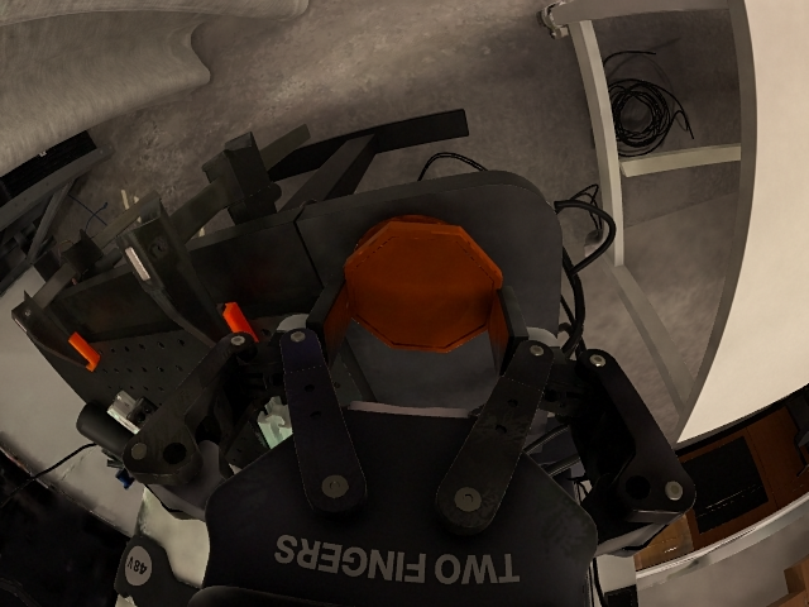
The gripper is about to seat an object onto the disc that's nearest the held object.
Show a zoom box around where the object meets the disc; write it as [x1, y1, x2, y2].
[300, 130, 600, 430]
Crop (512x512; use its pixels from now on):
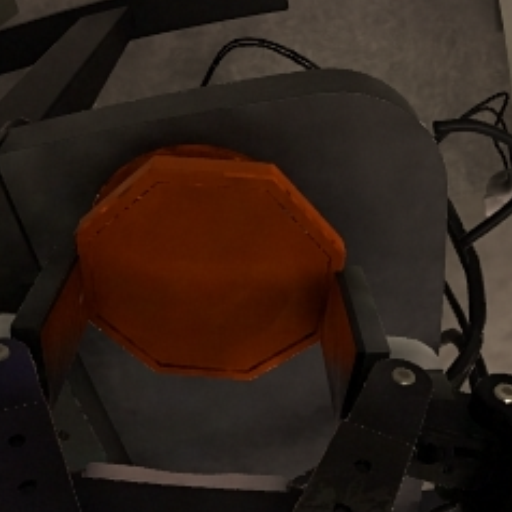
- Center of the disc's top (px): (195, 251)
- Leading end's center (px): (209, 271)
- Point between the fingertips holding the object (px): (208, 280)
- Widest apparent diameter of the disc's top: 222 px
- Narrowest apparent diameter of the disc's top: 182 px
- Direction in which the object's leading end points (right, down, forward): [0.09, -0.63, 0.77]
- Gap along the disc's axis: 25.2 mm
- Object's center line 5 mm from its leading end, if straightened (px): (208, 283)
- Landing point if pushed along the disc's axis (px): (212, 218)

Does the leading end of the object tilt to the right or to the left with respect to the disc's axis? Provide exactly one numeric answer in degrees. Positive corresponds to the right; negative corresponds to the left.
1

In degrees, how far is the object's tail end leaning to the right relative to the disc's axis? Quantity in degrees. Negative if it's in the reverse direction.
-1

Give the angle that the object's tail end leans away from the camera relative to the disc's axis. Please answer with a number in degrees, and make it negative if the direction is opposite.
0

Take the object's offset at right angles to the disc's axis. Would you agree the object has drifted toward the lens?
Yes
